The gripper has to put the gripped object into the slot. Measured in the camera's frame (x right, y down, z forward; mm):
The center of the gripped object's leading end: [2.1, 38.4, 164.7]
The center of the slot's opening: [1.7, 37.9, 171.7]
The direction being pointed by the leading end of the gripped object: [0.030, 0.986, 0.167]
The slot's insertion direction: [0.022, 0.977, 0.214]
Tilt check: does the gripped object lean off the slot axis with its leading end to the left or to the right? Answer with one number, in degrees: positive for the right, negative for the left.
0
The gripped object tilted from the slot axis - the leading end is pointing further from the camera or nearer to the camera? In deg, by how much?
3 deg nearer
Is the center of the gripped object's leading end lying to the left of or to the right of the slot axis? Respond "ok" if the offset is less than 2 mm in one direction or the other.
ok
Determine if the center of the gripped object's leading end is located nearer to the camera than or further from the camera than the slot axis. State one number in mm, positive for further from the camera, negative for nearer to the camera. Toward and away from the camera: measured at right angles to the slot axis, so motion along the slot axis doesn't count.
-7
